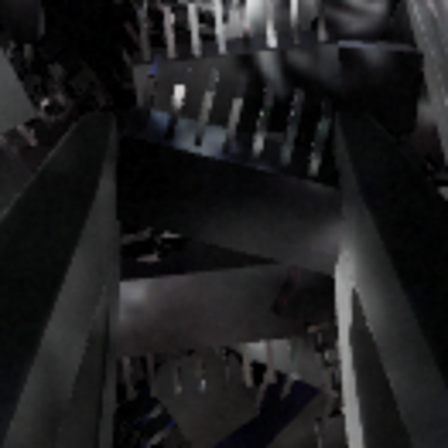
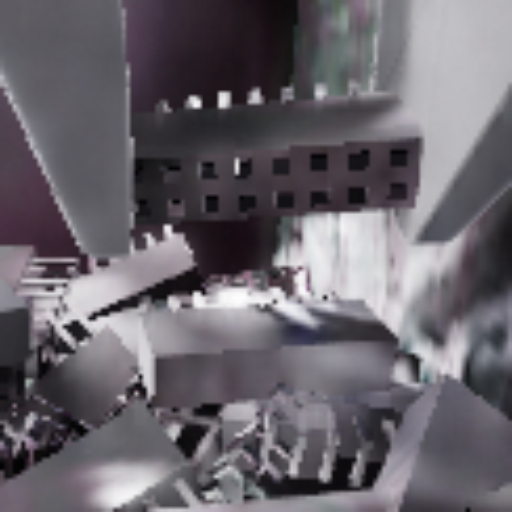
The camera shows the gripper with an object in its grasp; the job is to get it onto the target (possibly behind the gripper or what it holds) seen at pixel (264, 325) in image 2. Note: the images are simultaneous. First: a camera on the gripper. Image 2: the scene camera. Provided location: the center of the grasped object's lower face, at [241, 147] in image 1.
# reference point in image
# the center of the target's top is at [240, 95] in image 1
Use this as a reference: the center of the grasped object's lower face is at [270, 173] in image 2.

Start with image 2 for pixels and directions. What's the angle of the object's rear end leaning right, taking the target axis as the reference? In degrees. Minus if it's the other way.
-7
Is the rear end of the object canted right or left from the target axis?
left
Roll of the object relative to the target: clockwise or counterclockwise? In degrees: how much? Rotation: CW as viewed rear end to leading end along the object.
18° clockwise
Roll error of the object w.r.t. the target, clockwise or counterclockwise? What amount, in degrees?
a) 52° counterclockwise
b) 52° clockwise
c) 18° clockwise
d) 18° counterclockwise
c
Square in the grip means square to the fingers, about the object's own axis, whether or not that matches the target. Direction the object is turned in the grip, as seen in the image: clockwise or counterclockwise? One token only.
clockwise
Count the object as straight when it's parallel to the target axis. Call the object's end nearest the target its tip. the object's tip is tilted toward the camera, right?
no
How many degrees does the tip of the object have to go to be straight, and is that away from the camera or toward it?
10°, toward the camera
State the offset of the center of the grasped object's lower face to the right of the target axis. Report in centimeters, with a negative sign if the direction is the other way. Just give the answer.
-0.05
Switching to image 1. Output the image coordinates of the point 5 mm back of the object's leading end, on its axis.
[235, 178]
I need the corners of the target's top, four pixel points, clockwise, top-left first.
[132, 65], [339, 41], [347, 124], [142, 147]
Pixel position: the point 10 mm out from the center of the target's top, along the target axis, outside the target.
[245, 135]
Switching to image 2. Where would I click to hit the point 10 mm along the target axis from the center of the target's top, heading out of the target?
[273, 210]
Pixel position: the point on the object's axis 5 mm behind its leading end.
[266, 109]
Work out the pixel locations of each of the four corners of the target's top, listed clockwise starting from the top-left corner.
[137, 312], [362, 297], [400, 339], [152, 357]
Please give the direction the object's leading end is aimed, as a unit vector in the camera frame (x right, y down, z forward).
[0.15, 0.74, 0.65]
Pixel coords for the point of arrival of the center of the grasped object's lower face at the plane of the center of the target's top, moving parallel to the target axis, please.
[258, 324]
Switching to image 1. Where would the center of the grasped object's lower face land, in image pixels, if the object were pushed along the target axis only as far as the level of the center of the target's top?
[235, 94]
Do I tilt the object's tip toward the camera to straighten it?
No.
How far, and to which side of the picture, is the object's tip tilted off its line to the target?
10° to the right
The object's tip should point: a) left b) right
a
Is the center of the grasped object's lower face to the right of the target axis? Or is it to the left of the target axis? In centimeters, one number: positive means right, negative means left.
-0.05
